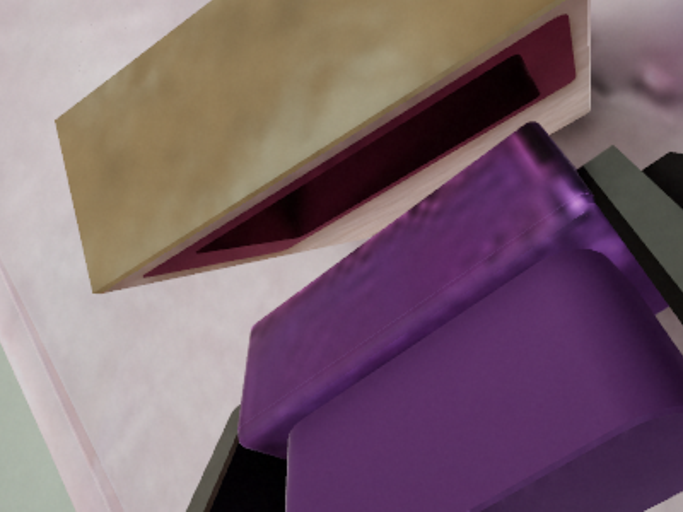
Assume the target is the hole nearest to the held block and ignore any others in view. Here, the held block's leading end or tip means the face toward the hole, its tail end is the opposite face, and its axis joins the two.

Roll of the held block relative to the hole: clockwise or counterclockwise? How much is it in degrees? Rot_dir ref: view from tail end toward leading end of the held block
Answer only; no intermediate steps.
counterclockwise, 3°

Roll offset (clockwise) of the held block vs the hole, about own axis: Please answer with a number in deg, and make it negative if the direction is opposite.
-3

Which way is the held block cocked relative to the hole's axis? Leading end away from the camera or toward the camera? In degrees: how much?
away, 38°

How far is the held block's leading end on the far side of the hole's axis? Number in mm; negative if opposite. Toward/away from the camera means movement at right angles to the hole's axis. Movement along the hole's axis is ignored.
3.5

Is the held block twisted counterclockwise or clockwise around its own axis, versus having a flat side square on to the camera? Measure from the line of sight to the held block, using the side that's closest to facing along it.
counterclockwise

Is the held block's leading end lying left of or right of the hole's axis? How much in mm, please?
right, 0.4 mm

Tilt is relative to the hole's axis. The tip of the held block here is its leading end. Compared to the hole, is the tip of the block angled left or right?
Right.

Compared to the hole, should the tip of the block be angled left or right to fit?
Left.

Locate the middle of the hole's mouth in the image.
(382, 167)

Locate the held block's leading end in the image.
(434, 271)

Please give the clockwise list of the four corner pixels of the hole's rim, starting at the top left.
(190, 254), (518, 51), (541, 95), (301, 237)

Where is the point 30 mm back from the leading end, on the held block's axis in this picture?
(485, 460)

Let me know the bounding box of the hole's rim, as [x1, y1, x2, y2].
[190, 51, 541, 254]

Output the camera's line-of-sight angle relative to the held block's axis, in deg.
52°

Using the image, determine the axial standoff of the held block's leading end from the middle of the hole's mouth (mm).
21.0 mm

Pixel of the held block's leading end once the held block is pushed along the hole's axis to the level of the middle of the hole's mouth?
(386, 170)

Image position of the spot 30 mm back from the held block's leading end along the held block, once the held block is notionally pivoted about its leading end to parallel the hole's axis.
(518, 448)
